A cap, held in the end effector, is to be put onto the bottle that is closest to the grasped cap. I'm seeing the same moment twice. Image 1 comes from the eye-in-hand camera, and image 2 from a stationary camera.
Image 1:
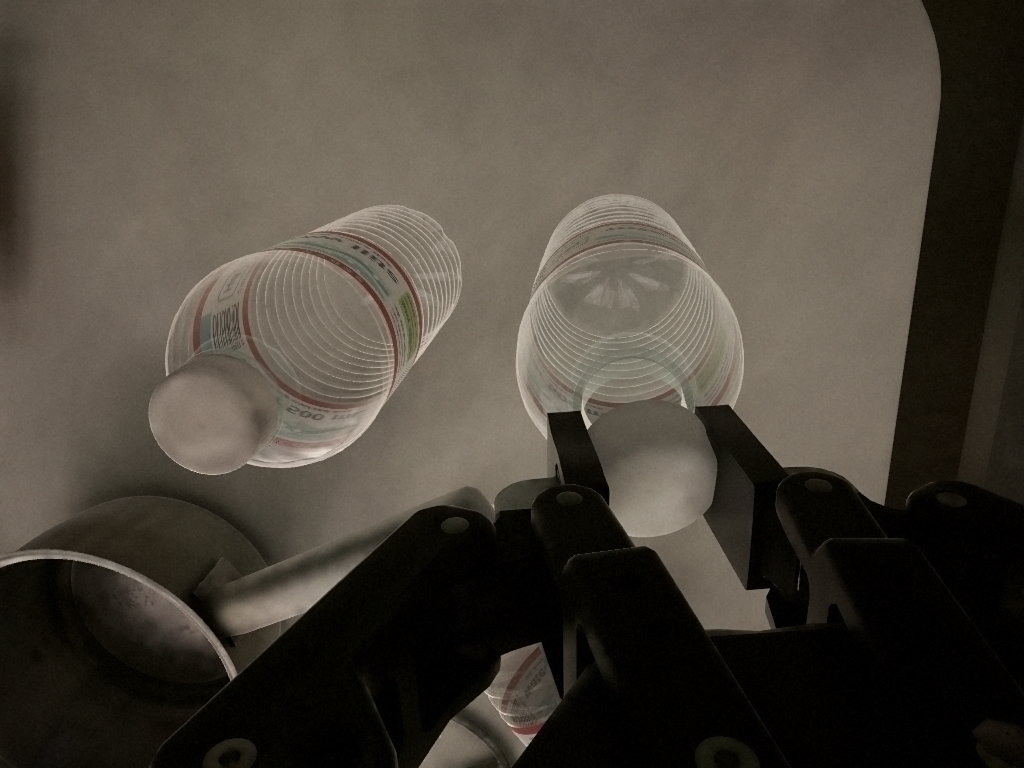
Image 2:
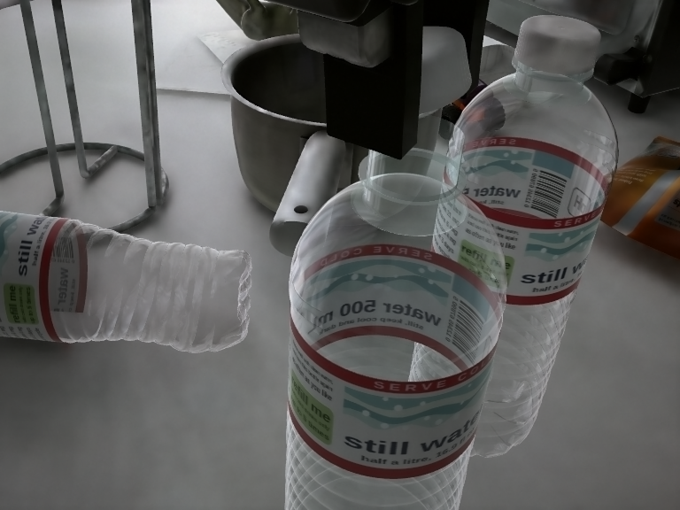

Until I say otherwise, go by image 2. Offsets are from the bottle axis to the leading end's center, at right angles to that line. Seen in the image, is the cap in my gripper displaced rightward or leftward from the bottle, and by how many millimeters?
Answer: Leftward, 2 mm
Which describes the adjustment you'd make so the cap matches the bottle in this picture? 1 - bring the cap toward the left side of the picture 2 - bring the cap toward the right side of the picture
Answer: 2
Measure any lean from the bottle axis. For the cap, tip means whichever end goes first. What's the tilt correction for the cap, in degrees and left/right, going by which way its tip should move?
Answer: 17° left
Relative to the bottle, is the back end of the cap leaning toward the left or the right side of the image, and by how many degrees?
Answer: Toward the left side, 17 degrees
